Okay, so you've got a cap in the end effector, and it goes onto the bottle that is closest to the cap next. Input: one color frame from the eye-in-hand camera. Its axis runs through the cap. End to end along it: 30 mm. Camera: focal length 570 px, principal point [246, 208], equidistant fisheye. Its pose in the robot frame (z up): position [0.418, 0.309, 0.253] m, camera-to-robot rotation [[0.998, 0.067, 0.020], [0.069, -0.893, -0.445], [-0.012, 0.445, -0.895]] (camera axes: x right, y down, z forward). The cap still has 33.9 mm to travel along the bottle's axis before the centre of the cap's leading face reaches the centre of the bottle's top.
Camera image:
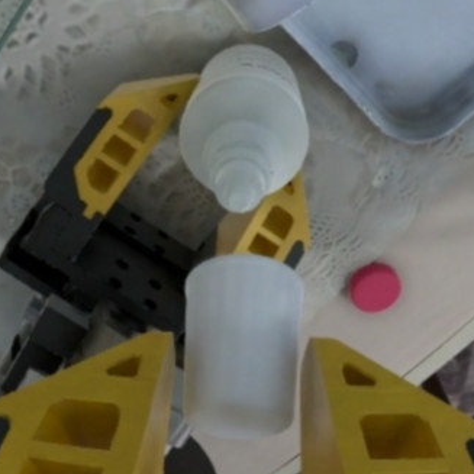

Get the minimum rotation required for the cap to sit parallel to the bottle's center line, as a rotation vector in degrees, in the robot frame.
[-22, 0, 0]

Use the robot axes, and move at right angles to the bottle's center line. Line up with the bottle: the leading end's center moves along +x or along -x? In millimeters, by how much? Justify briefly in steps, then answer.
Move right ≈ -2.2 mm, along [1.00, 0.03, 0.00]
Move to the far side ≈ -3.6 mm, along [0.03, -1.00, 0.00]
x: -2.2 × 1.0 + -3.6 × 0.03 = -2.3 mm
=> 2.3 mm -x

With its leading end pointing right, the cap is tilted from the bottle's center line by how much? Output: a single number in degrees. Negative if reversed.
1

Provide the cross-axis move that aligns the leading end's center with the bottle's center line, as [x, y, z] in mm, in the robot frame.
[-2.3, 3.5, 0.0]

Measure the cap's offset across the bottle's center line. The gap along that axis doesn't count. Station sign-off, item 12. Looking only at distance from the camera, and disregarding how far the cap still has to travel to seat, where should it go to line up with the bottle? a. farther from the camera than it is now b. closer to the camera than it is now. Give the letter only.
b

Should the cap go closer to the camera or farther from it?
Closer

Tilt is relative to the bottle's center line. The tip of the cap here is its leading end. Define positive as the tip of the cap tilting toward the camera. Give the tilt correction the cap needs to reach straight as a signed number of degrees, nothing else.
-22

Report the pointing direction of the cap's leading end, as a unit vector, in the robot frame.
[0.00, 0.37, -0.93]

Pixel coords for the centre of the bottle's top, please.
[238, 202]

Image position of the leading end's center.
[244, 288]

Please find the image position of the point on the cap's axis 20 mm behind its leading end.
[240, 374]

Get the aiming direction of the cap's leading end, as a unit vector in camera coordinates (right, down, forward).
[0.04, -0.75, 0.66]

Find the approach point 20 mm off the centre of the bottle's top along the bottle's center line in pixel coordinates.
[236, 240]

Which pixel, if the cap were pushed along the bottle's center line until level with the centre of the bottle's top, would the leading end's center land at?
[246, 214]
